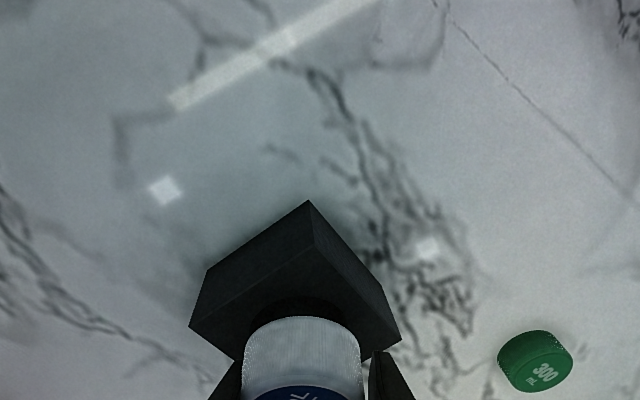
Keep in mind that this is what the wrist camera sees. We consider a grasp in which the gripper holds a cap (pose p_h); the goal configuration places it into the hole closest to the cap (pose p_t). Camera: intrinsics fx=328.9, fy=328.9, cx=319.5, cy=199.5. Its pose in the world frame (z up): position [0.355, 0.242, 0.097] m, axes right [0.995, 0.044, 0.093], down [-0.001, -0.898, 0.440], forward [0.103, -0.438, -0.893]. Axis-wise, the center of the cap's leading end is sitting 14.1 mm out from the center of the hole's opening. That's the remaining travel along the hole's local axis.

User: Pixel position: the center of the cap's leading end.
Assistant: [302, 353]
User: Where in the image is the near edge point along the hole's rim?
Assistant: [297, 296]
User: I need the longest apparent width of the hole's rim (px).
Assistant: 100 px
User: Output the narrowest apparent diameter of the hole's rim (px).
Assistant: 72 px
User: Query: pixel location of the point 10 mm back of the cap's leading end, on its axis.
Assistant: [301, 391]
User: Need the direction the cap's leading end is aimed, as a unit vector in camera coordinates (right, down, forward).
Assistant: [-0.02, -0.52, 0.86]
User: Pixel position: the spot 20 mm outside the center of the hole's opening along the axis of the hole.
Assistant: [302, 395]
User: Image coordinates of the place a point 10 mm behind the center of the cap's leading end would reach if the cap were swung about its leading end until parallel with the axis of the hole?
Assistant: [304, 389]
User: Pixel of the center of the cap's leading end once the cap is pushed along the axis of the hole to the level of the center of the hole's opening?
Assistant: [300, 314]
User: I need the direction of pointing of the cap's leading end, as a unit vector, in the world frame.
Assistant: [0.07, 0.09, -0.99]
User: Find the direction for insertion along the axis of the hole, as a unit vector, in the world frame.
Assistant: [0.00, 0.00, -1.00]
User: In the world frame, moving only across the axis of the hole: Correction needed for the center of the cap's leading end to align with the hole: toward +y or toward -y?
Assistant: -y
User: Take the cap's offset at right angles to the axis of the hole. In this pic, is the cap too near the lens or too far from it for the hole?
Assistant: Too near
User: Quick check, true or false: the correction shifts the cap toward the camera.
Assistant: False
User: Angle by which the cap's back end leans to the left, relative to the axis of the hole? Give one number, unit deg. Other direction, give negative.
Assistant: 4
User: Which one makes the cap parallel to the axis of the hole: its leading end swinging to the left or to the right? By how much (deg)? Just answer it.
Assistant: left, 4°
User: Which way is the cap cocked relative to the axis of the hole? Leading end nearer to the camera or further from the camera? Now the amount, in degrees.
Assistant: nearer, 5°
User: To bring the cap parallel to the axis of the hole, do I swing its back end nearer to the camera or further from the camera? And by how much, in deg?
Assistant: nearer, 5°
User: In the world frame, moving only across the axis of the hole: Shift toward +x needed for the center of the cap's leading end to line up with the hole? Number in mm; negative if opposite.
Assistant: 0
